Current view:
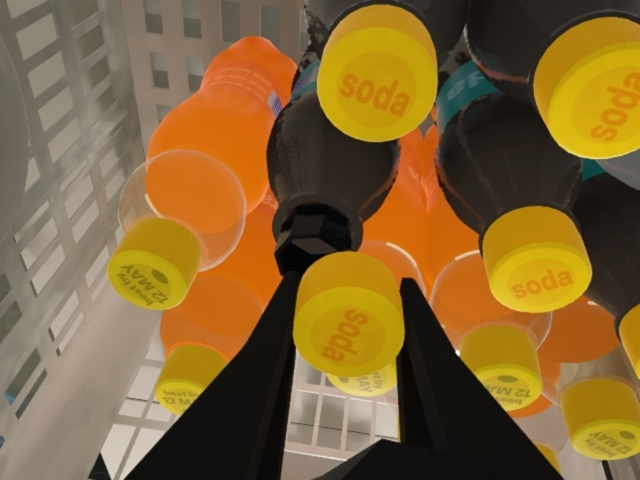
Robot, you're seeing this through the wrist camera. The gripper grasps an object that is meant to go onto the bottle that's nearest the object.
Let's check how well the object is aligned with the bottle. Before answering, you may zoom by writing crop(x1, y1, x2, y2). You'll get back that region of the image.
crop(170, 120, 470, 420)
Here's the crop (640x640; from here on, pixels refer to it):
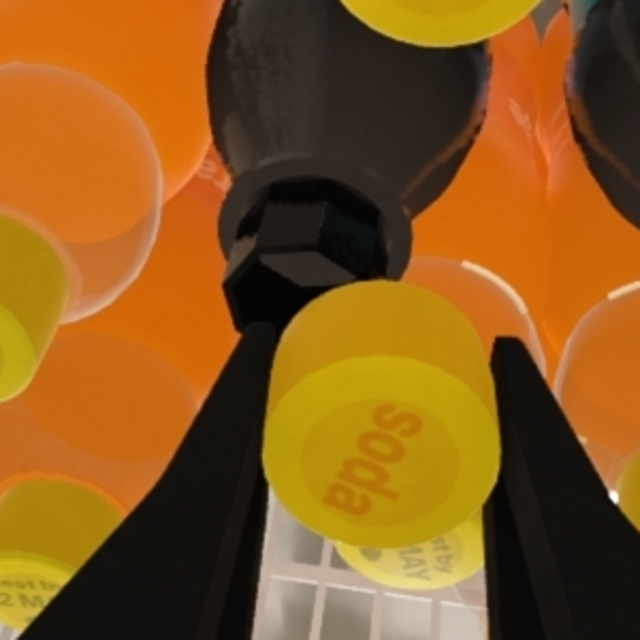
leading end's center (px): [380, 374]
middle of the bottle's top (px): [300, 304]
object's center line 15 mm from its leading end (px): [380, 443]
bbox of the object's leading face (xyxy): [273, 279, 487, 461]
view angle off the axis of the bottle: 42°
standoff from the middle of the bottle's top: 15 mm
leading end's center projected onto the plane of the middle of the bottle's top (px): [389, 297]
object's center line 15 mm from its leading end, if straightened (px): [369, 463]
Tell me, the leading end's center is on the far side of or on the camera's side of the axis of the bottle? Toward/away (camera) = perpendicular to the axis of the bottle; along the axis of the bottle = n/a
camera's side
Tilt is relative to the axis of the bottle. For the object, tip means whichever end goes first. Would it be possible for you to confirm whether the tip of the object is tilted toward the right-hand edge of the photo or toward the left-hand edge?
It is tilted toward the left-hand edge.
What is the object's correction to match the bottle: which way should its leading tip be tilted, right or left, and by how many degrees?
Right, 3 degrees
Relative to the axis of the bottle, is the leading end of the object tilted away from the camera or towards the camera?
away
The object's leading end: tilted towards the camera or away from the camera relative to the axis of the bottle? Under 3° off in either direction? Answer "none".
away
